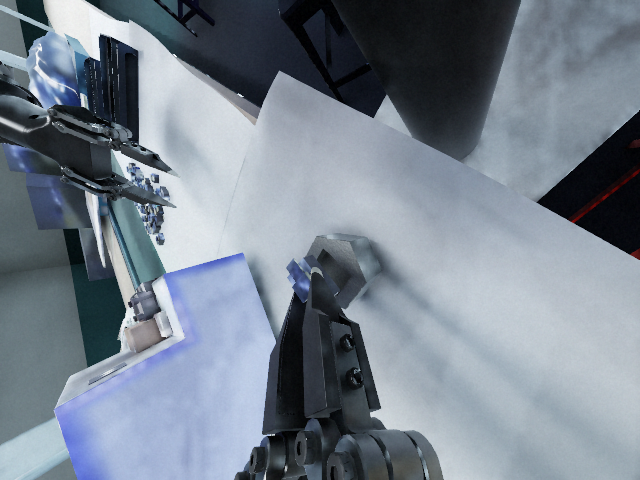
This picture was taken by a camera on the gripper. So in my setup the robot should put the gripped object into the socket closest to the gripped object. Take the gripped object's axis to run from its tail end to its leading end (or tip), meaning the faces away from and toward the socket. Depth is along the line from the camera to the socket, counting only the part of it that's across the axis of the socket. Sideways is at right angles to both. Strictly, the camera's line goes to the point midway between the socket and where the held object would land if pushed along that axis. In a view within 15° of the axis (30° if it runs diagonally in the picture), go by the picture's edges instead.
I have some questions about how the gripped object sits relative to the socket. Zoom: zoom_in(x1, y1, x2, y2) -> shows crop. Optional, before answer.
zoom_in(280, 210, 380, 310)
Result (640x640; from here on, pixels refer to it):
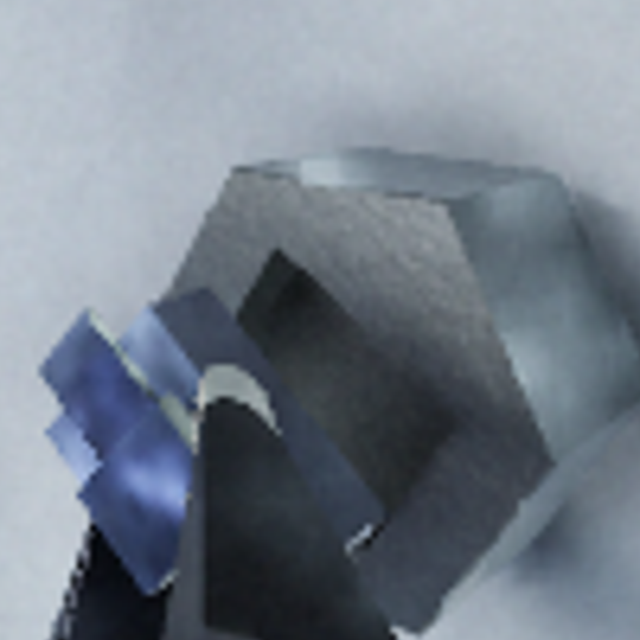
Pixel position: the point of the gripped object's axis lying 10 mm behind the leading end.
(169, 491)
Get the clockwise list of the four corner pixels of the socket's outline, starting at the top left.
(275, 245), (462, 417), (366, 550), (198, 378)
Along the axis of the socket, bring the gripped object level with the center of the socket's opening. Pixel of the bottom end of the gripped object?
(343, 406)
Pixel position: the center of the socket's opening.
(320, 396)
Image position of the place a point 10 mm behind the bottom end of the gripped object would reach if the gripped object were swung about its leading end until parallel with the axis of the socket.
(167, 490)
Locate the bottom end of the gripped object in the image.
(237, 456)
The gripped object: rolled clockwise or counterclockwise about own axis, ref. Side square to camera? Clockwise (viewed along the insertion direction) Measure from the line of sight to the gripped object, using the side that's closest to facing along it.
counterclockwise
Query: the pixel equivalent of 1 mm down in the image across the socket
9.5
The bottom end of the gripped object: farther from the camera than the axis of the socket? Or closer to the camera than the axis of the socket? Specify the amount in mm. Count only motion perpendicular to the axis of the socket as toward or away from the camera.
closer, 2.2 mm
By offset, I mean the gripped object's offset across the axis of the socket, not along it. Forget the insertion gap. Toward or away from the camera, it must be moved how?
Away from the camera
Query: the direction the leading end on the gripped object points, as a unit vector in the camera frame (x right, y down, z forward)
[0.57, -0.12, 0.81]
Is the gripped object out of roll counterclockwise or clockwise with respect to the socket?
clockwise
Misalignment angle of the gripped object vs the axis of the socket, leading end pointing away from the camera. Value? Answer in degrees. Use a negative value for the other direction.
1.4
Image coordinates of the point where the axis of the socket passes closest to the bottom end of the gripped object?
(213, 444)
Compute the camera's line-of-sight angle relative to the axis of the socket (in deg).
37.2 degrees
